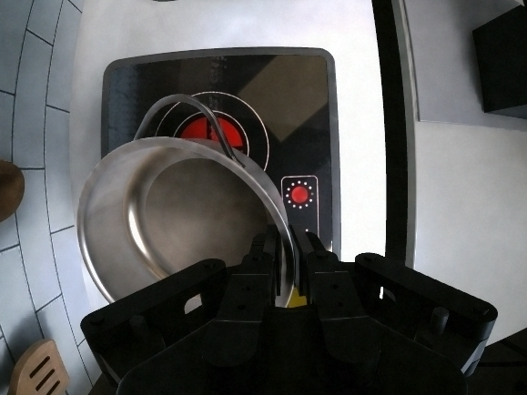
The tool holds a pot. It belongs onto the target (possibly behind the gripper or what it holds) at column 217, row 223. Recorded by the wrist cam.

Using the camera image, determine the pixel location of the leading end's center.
[202, 223]

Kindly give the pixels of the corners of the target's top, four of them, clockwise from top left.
[110, 68], [326, 55], [330, 354], [140, 361]

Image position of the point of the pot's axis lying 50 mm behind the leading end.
[172, 261]

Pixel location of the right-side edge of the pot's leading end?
[279, 227]

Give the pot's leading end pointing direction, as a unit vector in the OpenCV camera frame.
[0.05, -0.28, 0.96]

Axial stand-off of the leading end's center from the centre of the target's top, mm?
Can't tell exactly when looking along the axis: about 29 to 53 mm. A look from the side would settle it.

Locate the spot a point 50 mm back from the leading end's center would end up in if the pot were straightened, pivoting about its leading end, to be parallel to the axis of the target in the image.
[186, 242]

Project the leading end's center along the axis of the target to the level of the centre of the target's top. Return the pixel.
[210, 214]

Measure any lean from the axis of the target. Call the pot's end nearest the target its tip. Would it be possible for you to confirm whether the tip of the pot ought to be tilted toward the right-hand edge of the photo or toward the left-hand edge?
It ought to be tilted toward the left-hand edge.

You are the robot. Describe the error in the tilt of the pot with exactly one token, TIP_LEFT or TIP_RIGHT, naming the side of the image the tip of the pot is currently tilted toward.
TIP_RIGHT

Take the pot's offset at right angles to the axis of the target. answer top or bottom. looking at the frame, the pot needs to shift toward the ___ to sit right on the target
bottom

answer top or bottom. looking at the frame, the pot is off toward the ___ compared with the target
top

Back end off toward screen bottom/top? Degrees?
Toward screen bottom, 12°

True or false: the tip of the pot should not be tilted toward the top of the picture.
True
